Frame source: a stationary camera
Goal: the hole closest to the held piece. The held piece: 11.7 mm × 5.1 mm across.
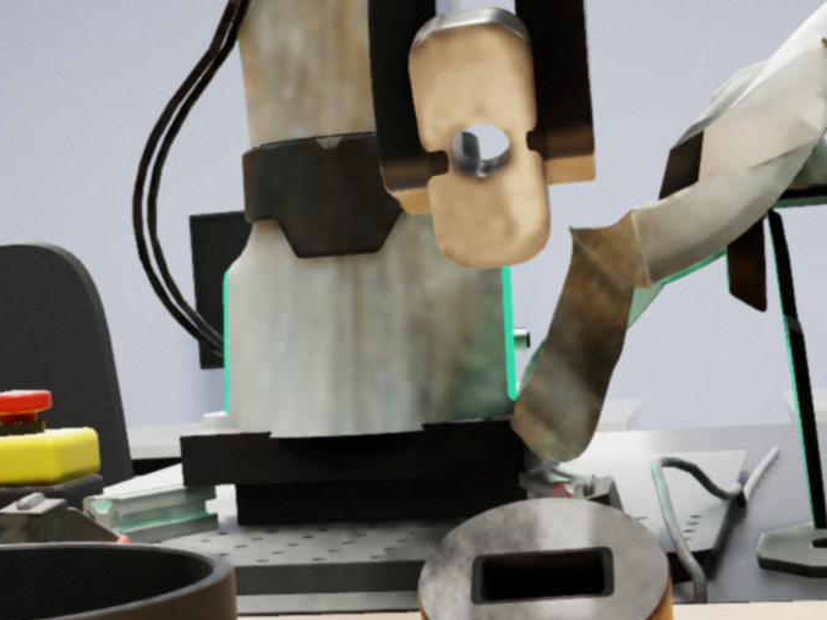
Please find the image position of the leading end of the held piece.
[498, 258]
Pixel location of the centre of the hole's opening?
[542, 575]
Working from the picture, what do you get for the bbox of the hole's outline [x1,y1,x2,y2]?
[480, 549, 604, 601]
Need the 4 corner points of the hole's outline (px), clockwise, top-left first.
[481, 558], [603, 549], [604, 593], [480, 601]
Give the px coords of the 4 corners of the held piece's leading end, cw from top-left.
[452, 253], [547, 242], [546, 264], [449, 275]
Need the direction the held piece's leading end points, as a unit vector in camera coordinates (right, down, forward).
[0.19, 0.82, 0.54]
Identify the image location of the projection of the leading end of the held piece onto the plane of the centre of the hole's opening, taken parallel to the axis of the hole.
[534, 551]
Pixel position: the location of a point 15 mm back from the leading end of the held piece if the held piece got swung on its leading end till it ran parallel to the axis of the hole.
[482, 126]
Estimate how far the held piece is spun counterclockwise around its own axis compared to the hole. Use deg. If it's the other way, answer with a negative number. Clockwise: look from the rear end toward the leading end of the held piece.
-1.1
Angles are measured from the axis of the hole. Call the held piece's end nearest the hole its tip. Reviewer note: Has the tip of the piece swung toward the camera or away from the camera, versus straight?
The tip has swung 6.3° toward the camera.
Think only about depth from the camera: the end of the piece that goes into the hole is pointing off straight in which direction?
Toward the camera
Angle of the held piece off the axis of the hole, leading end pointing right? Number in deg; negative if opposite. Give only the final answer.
1.0
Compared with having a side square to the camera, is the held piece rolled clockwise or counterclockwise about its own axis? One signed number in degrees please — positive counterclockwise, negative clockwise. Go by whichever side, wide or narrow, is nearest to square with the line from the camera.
-6.2
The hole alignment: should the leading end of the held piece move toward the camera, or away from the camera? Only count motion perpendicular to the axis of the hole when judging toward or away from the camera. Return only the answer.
Toward
